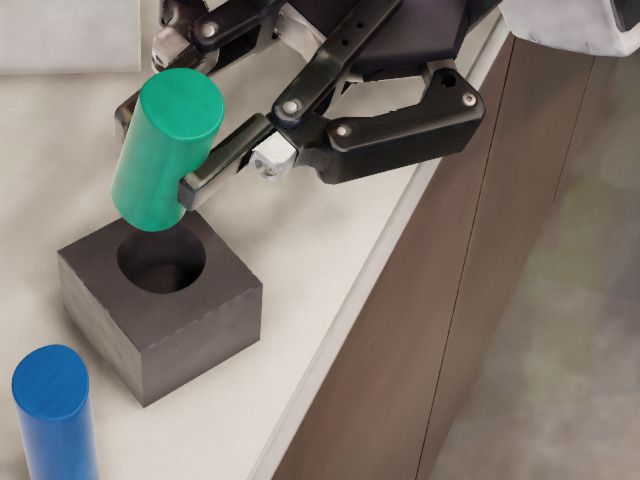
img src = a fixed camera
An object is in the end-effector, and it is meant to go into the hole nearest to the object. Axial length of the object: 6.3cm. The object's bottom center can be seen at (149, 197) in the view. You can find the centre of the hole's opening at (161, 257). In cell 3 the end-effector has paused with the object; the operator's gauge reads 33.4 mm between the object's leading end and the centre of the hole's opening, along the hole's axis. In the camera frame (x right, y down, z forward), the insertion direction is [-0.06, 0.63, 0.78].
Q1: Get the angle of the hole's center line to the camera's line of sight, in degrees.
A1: 38.1

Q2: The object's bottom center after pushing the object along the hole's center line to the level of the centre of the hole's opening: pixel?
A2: (151, 255)

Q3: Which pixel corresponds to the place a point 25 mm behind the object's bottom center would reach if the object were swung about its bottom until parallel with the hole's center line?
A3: (147, 150)

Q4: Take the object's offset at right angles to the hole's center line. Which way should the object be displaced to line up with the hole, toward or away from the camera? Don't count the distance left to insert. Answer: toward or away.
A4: toward

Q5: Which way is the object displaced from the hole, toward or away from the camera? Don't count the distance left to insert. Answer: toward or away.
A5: away

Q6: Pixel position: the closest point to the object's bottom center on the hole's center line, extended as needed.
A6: (159, 199)

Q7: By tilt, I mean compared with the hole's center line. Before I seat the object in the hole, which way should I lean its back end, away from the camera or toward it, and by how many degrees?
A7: Away from the camera, by 11.4 degrees.

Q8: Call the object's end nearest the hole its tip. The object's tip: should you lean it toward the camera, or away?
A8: toward

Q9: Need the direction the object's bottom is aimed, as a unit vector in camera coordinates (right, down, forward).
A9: [-0.27, 0.46, 0.85]

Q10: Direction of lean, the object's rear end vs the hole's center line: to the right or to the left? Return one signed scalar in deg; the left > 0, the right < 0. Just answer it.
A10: -11.1
